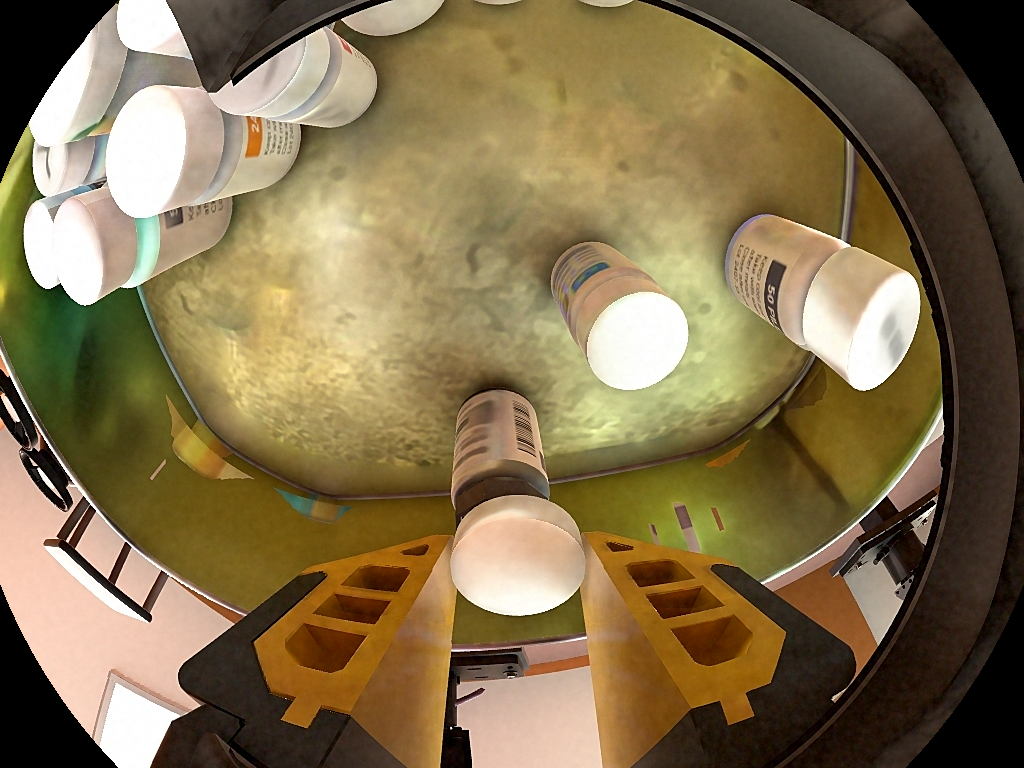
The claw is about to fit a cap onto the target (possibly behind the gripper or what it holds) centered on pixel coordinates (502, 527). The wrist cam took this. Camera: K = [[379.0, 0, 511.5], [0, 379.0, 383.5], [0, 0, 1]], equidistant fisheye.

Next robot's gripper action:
Tilt the cap's back end 3.1° to the right and 18.9° further from the camera, pivoting on its leading end. Shift the cap 4 mm to the left and 2 mm further from the camera. Then guide it straight on.
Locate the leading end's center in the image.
(517, 546)
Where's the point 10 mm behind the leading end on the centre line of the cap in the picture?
(517, 571)
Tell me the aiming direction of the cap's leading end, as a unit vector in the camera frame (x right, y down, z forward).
[0.01, -0.25, 0.97]
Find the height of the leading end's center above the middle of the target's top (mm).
8
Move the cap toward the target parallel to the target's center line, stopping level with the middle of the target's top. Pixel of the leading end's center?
(515, 523)
